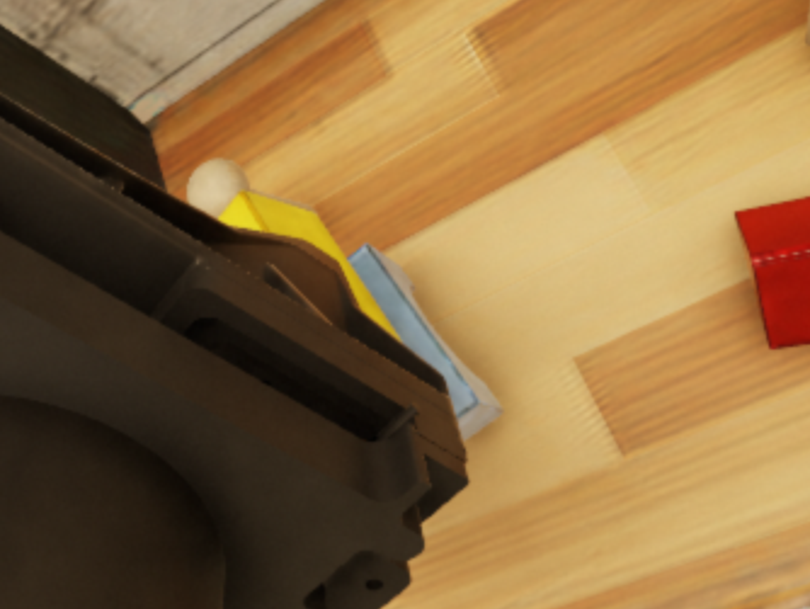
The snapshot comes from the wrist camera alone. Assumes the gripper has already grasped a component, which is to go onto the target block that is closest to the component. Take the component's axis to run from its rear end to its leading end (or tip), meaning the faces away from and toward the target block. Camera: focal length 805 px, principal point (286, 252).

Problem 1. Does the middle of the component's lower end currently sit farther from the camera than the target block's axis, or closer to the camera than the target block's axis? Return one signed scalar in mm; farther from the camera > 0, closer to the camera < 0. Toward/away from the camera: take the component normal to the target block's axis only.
0

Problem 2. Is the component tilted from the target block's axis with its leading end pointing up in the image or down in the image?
up

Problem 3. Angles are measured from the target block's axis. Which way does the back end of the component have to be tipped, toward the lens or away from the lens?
Toward the lens

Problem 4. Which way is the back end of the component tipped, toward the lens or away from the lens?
Away from the lens
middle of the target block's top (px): (380, 347)
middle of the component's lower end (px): (334, 328)
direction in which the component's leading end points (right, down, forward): [0.67, 0.18, 0.72]
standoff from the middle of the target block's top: 33 mm
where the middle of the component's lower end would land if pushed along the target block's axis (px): (381, 347)
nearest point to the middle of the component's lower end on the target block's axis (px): (332, 327)
